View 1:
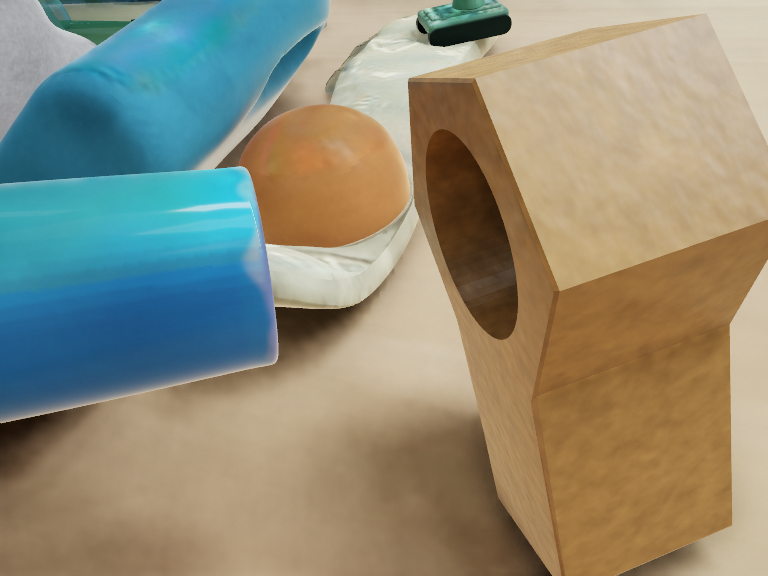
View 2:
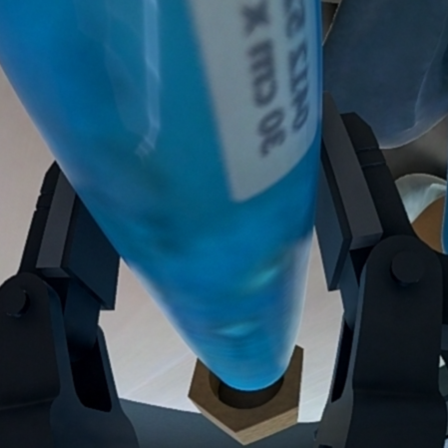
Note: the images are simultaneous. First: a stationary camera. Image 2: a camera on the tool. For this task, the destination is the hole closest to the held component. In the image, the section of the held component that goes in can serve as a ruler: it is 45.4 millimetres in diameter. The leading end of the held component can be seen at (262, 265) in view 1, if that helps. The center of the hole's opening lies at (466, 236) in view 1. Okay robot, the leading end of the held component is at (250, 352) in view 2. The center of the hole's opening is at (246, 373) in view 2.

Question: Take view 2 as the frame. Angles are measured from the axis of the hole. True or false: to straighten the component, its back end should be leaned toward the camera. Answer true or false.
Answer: false

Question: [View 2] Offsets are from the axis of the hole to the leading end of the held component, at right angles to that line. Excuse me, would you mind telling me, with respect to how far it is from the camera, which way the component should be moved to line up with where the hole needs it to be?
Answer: Farther from the camera

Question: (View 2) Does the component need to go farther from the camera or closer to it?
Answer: Farther from the camera, by 6 mm.

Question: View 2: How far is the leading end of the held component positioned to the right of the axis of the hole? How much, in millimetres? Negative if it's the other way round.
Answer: 6

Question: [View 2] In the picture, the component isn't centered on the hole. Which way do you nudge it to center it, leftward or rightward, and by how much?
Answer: Leftward, 6 mm
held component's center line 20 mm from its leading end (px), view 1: (167, 279)
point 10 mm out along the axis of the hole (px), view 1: (425, 250)
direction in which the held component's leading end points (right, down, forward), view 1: [0.96, -0.15, 0.24]
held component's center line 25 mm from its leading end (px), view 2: (247, 340)
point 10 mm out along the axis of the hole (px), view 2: (244, 368)
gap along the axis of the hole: 45 mm
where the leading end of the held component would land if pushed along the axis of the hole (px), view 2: (257, 378)
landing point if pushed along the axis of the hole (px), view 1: (453, 206)

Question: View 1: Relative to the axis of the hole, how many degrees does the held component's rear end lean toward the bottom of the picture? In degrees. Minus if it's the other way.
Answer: -9
